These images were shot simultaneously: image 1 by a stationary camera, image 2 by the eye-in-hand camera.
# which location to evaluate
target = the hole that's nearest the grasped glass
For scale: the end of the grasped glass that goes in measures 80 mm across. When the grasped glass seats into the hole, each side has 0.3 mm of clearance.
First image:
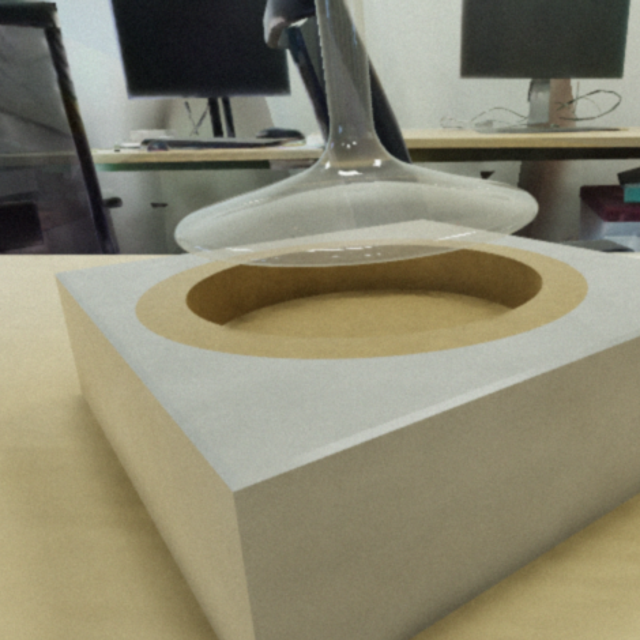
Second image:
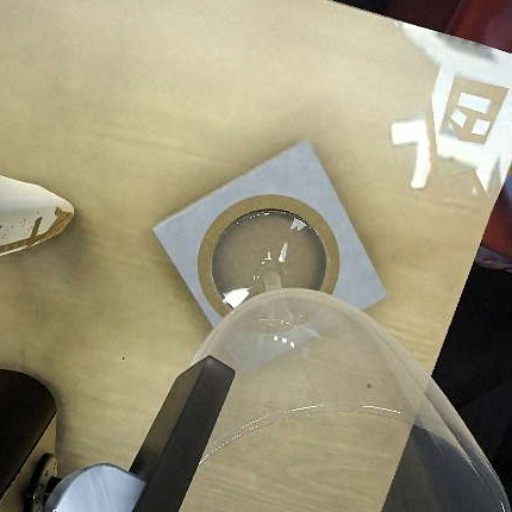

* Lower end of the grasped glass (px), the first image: [360, 216]
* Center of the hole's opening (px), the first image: [368, 278]
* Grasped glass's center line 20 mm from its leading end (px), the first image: [351, 124]
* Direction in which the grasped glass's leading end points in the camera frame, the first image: [0.06, 0.92, 0.39]
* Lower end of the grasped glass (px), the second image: [270, 269]
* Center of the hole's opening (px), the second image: [269, 266]
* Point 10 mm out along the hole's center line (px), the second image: [270, 269]
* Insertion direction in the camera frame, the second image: [-0.04, -0.21, 0.98]
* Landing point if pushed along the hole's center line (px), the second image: [267, 264]
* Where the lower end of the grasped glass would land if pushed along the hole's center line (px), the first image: [364, 278]
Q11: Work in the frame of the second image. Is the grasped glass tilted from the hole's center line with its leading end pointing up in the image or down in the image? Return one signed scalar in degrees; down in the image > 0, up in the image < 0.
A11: -3
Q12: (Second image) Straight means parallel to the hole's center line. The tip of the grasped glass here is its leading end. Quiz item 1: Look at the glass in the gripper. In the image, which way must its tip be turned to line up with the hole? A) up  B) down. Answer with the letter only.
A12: B
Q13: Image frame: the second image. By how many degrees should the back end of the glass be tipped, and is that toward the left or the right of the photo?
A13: 2°, toward the right.
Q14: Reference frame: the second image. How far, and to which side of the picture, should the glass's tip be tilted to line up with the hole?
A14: 2° to the left
